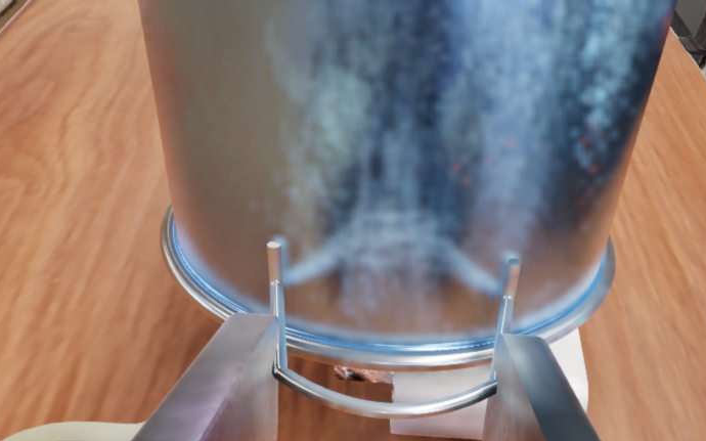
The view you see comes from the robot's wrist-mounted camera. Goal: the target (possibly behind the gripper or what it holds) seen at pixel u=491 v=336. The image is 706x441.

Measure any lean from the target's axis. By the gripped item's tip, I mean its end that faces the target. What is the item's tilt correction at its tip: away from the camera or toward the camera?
The tip needs 9° away from the camera.
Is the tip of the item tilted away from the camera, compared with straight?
No
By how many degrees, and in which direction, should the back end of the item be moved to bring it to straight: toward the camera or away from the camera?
9°, toward the camera
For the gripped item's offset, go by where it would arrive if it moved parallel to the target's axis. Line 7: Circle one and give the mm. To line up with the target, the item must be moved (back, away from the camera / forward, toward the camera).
Forward, toward the camera, 1.6 mm
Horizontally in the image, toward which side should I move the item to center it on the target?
The right.
